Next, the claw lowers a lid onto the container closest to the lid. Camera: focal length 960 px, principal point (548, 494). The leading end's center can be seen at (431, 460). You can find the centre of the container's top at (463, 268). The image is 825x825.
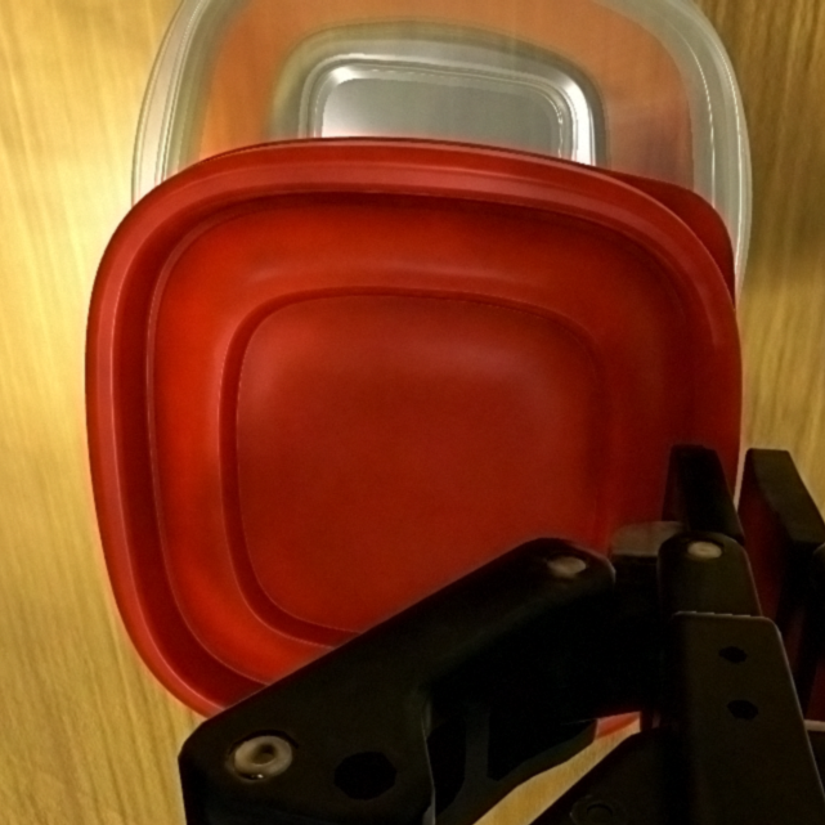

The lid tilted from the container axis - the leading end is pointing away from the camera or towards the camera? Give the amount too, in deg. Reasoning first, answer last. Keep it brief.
Leading end at (431, 460)
10 mm back along its center line: (426, 480)
If it were straight, that would be at (435, 482)
The difference has a component of 4.7 px towards the camera
At about 5.2 px/mm, that's 4.7 / 5.2 = 0.9 mm
Its rear end leans asin(0.9 / 10) = 5° that way, so its leading end points away from the camera
Answer: Away, 5°
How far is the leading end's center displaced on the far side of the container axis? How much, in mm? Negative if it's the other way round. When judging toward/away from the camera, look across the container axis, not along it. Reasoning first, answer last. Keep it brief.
Leading end at (431, 460), container at (463, 268)
Gap along the axis ≈ 19.4 mm
Pushed straight on, it lands at (424, 424)
Its miss has a component of 139.6 px away from the camera
Scale that way ≈ 4.93 px/mm
Offset = 139.6 / 4.93 = 28.3 mm
Answer: 28.3
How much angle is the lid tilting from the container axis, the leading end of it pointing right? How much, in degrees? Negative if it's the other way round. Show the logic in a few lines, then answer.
Leading end at (431, 460)
10 mm back along its center line: (426, 480)
If it were straight, that would be at (435, 482)
The difference has a component of 8.1 px left
At about 5.71 px/mm, that's 8.1 / 5.71 = 1.4 mm
Its rear end leans asin(1.4 / 10) = 8° that way, so its leading end points right
Answer: 8
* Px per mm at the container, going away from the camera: 5.3
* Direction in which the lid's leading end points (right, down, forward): [-0.02, -0.37, 0.93]
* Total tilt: 10°
